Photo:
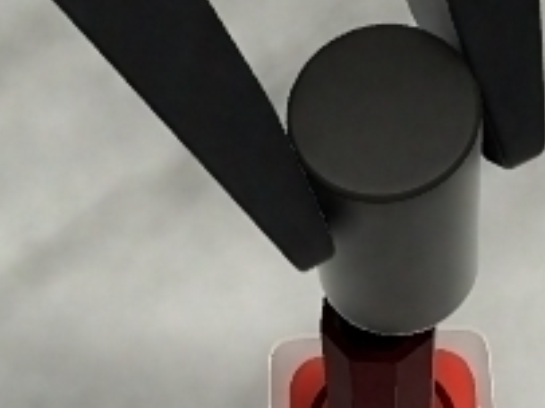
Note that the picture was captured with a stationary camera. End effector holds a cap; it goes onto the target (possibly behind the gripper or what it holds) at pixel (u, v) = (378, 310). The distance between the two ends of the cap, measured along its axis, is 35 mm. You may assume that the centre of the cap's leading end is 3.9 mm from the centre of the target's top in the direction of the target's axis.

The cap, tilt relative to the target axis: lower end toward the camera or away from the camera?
Away
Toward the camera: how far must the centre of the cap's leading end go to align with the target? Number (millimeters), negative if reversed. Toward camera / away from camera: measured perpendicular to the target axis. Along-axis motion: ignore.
+4
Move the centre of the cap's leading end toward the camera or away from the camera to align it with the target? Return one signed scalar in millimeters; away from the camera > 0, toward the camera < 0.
-4
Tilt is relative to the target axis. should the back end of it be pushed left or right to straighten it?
right
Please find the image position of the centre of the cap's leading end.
(398, 259)
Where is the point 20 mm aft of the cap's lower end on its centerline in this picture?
(389, 179)
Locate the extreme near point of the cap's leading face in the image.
(399, 336)
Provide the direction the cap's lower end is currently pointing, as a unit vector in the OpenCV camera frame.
[0.17, 0.23, 0.96]
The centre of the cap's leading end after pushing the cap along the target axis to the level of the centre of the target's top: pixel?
(398, 277)
